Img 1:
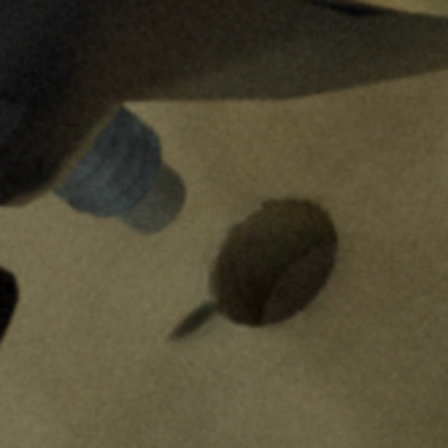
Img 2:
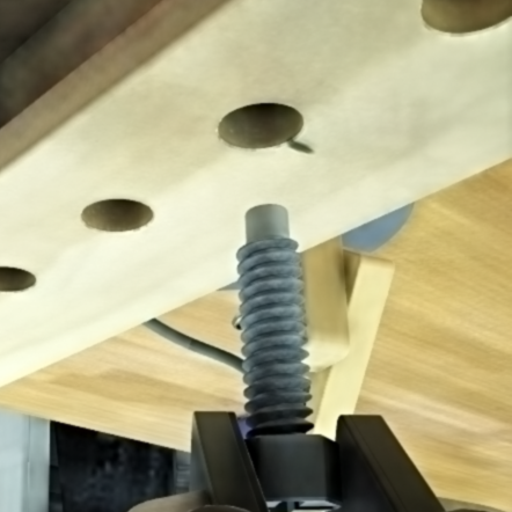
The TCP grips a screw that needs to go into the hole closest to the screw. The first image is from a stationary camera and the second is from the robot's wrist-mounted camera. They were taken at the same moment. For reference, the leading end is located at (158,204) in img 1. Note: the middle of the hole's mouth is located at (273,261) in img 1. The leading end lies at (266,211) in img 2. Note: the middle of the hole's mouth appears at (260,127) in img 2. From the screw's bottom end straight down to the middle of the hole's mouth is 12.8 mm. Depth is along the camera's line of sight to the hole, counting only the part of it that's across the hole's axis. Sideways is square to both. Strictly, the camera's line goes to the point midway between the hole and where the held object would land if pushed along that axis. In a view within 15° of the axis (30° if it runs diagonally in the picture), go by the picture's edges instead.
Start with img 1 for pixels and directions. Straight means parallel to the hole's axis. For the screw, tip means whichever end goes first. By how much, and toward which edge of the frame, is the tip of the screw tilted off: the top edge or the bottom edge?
2° toward the top edge
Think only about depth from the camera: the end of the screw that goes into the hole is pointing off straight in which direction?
Toward the camera
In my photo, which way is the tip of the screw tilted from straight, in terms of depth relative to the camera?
Toward the camera
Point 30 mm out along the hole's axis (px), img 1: (116,119)
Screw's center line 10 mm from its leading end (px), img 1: (99,157)
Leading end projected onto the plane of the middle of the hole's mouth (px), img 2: (262,146)
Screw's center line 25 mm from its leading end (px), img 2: (274,350)
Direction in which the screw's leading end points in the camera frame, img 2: [-0.01, -0.97, 0.25]
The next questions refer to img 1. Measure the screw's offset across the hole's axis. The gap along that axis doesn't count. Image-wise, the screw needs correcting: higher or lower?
Higher
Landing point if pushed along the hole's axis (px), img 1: (224,263)
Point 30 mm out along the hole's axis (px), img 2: (269,289)
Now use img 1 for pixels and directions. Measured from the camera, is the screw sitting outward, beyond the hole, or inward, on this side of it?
Outward
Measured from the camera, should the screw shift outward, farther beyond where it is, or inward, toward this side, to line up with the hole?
Inward
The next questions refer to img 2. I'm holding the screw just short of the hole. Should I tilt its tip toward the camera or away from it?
Away from the camera.
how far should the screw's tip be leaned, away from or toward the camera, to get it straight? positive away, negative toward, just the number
+4°
